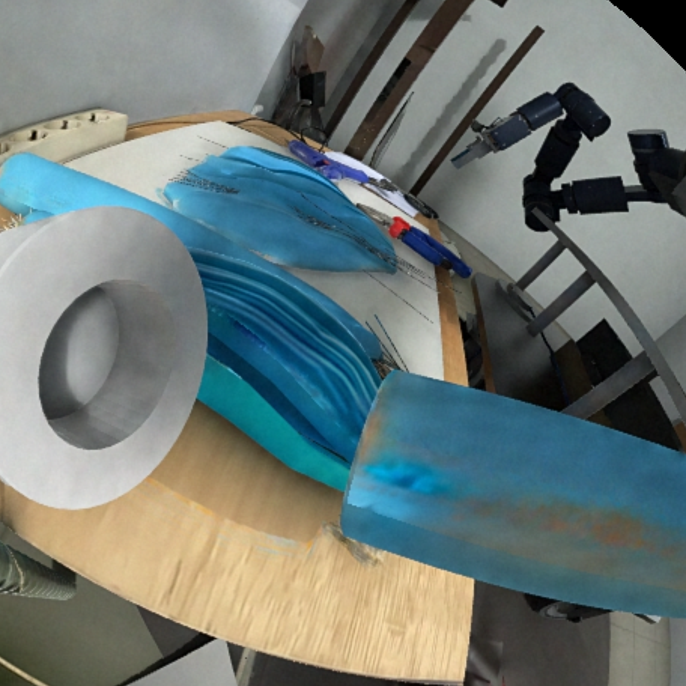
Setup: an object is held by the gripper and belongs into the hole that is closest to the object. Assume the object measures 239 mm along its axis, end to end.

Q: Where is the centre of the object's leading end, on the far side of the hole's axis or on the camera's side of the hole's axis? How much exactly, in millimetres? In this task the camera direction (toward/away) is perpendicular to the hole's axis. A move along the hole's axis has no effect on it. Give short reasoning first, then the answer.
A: Leading end at (368, 450), hole at (116, 365)
Gap along the axis ≈ 55.1 mm
Pushed straight in, it lands at (170, 388)
Its miss has a component of 58.1 px away from the camera
Scale that way ≈ 2.72 px/mm
Offset = 58.1 / 2.72 = 21.4 mm
So: 21.4 mm to the far side

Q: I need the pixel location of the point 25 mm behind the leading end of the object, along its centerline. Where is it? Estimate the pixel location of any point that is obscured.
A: (480, 481)

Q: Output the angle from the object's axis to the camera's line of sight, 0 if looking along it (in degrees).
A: 83

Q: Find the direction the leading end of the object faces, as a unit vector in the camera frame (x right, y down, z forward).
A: [-0.91, -0.25, 0.33]

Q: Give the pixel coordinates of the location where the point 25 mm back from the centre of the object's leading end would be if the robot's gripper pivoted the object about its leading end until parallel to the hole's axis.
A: (479, 483)
